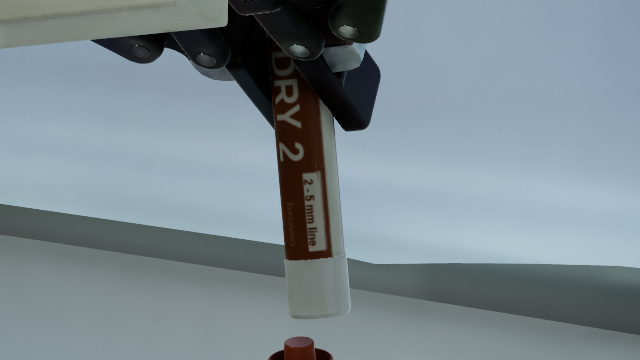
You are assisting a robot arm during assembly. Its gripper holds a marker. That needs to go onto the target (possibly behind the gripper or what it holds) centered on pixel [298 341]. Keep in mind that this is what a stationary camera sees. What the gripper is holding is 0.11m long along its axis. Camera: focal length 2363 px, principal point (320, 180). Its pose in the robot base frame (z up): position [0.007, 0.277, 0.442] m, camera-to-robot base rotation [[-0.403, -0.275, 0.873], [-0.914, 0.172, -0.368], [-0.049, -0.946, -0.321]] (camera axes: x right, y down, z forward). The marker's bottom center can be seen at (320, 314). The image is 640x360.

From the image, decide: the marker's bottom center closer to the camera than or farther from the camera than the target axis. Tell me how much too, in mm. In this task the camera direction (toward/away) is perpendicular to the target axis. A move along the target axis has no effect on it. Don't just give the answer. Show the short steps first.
Bottom at (320, 314), target at (298, 341)
Gap along the axis ≈ 4.7 mm
Pushed straight on, it lands at (321, 330)
Its miss has a component of 10.5 px farther from the camera
Scale that way ≈ 1.35 px/mm
Offset = 10.5 / 1.35 = 7.8 mm
Answer: farther, 7.8 mm

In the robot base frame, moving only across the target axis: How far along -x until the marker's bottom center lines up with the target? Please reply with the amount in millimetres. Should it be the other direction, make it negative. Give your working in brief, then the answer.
Move right ≈ -6.4 mm, along [-0.38, -0.92, 0.00]
Move farther from the camera ≈ -7.7 mm, along [0.92, -0.38, 0.00]
x: -6.4 × -0.38 + -7.7 × 0.92 = -4.7 mm
Answer: +4.7

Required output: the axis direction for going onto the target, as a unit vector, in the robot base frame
[0.00, 0.00, -1.00]

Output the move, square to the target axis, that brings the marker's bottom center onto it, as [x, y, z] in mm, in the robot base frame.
[-4.7, 8.9, 0.0]

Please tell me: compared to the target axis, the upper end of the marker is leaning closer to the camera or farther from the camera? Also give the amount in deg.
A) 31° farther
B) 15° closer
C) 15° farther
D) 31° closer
C

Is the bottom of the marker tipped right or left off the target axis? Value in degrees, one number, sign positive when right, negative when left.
+2

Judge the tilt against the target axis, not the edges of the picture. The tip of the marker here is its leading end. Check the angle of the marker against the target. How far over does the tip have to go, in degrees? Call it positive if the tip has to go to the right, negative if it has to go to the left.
-2°

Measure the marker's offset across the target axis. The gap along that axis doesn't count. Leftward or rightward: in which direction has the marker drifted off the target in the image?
Rightward

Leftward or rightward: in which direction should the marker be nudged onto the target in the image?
Leftward

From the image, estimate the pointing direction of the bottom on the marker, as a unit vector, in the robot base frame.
[-0.25, 0.06, -0.97]

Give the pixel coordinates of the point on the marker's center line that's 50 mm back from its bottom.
(304, 139)

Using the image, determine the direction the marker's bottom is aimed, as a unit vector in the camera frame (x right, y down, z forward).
[0.09, 0.99, 0.07]

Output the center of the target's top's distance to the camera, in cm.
66.6 cm

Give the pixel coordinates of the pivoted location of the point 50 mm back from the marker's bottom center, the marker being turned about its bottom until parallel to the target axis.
(311, 147)

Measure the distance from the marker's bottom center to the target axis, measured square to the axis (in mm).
10.1 mm
